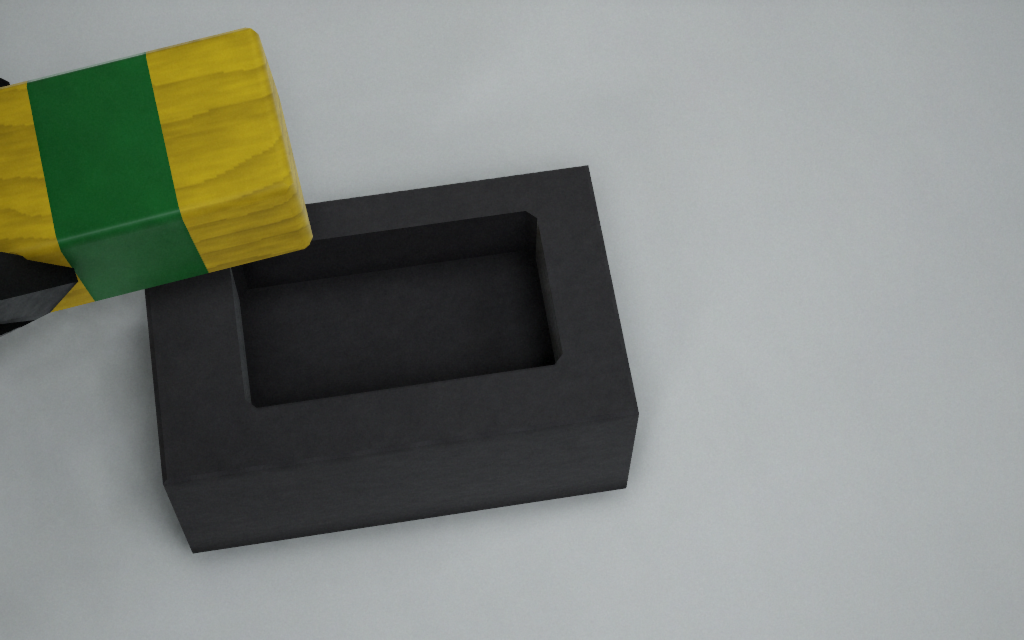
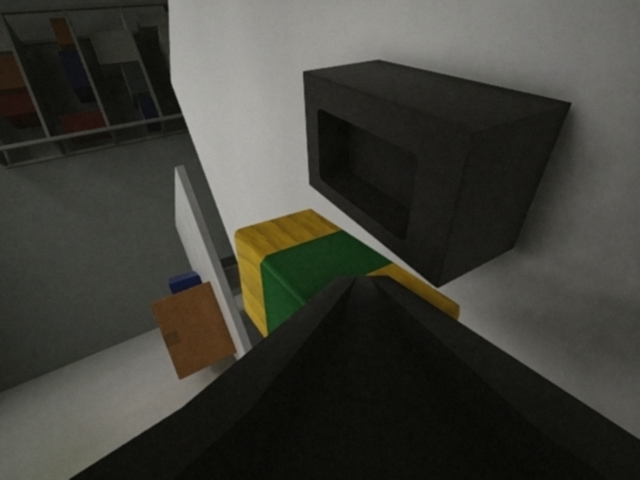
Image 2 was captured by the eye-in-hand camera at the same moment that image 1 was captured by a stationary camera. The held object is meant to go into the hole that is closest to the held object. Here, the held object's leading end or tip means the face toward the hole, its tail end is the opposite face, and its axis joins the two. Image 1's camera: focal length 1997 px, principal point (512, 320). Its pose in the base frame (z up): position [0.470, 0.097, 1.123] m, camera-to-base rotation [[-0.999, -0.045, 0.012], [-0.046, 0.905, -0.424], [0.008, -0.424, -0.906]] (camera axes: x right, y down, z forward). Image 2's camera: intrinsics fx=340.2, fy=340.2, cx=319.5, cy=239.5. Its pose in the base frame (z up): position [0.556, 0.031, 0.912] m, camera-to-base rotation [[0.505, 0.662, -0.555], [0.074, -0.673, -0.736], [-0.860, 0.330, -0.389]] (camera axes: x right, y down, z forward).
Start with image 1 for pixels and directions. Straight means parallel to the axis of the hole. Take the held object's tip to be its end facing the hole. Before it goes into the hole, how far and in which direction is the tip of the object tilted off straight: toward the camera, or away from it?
5° away from the camera
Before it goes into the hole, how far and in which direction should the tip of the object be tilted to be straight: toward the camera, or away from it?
5° toward the camera
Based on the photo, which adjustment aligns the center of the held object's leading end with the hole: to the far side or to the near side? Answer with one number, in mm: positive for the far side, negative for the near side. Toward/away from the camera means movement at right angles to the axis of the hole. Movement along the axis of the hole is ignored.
-13
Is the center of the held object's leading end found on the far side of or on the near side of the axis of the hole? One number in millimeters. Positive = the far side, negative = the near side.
+13
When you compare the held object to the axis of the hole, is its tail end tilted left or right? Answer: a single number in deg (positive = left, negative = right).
+4
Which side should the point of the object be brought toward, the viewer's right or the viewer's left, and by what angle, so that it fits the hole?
The viewer's left, 4°
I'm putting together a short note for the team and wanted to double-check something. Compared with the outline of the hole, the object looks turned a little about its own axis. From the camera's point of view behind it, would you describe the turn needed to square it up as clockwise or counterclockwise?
Clockwise
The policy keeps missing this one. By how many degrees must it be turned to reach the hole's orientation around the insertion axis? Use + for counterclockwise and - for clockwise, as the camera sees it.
-5°
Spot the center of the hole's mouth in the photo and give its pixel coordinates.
(394, 307)
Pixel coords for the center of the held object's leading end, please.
(137, 209)
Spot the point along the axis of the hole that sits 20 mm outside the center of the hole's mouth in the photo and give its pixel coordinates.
(387, 245)
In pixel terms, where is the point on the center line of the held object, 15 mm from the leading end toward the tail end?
(113, 166)
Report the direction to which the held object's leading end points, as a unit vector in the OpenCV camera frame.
[0.03, 0.33, 0.94]
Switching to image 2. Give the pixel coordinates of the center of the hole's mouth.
(357, 170)
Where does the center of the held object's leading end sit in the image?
(367, 289)
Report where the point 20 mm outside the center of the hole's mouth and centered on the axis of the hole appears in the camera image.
(299, 187)
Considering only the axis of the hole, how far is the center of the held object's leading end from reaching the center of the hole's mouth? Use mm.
21 mm
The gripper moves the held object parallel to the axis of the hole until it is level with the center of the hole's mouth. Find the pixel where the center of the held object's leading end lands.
(435, 257)
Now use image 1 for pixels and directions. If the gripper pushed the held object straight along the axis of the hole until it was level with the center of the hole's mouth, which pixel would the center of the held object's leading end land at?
(159, 276)
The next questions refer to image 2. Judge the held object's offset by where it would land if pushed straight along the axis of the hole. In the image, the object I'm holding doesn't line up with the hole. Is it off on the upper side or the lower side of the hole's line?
lower
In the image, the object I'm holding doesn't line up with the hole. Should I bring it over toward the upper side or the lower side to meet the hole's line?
upper
